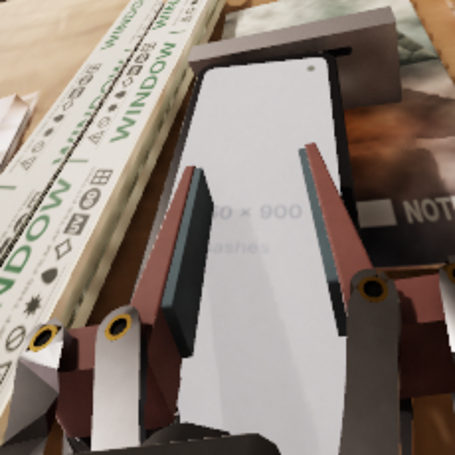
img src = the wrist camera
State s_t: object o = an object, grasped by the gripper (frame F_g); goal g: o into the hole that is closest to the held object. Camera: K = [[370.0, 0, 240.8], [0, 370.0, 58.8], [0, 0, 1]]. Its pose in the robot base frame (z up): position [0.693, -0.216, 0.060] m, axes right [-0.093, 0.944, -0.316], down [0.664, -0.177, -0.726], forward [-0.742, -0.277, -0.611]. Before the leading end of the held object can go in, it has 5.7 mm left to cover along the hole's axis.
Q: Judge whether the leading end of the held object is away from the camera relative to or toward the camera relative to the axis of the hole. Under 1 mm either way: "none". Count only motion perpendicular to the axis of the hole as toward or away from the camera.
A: toward

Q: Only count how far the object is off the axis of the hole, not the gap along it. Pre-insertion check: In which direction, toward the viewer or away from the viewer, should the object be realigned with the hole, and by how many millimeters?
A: Away from the viewer, 6 mm

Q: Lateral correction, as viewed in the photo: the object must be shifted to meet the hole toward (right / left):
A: Right

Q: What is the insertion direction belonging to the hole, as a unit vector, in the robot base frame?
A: [-1.00, 0.00, 0.00]

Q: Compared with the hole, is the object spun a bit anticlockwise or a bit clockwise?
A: clockwise

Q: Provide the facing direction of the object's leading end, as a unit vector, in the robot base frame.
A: [-1.00, 0.00, -0.04]

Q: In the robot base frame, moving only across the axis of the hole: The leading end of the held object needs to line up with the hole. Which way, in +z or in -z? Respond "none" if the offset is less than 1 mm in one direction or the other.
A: -z

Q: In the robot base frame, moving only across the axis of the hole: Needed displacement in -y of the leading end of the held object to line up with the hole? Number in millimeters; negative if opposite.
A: -9

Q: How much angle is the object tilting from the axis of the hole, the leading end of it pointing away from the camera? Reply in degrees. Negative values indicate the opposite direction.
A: 2.3

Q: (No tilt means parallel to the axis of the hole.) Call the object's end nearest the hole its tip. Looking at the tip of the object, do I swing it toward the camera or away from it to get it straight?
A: Toward

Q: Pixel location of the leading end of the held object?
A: [265, 60]

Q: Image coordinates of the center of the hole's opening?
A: [284, 62]

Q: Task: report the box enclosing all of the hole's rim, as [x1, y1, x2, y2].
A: [220, 45, 353, 77]

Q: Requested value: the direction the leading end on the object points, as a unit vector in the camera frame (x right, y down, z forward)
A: [0.11, -0.63, 0.77]

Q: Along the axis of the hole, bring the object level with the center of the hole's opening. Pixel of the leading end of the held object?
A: [265, 54]

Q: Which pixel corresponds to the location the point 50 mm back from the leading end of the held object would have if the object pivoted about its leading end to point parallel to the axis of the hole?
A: [261, 125]
